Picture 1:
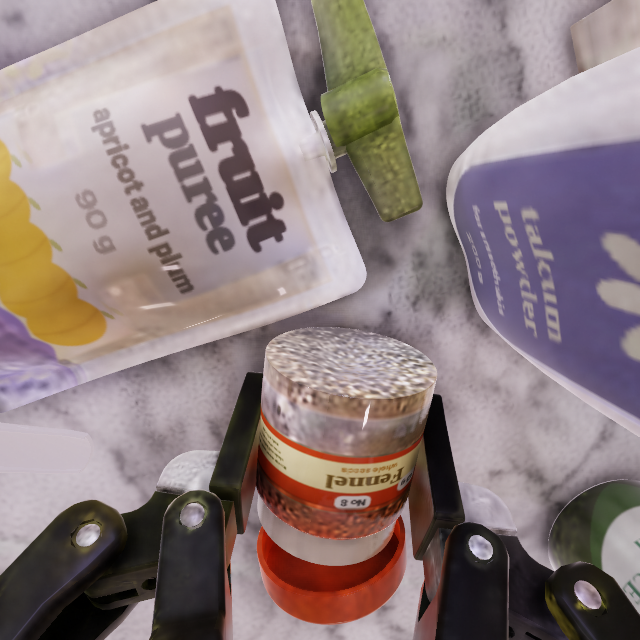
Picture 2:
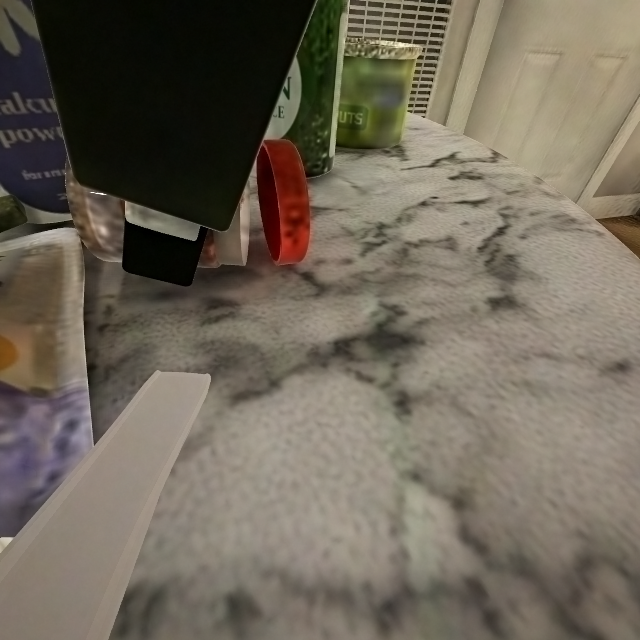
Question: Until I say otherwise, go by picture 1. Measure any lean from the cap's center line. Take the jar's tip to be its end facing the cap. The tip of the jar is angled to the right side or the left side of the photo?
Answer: It is angled to the left side.

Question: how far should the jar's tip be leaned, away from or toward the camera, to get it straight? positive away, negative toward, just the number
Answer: -4°

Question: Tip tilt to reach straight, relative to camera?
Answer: 4° toward the camera.

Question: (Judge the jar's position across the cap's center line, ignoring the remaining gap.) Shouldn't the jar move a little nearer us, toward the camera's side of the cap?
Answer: Yes

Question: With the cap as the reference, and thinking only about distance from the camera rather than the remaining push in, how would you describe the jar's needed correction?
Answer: Closer to the camera
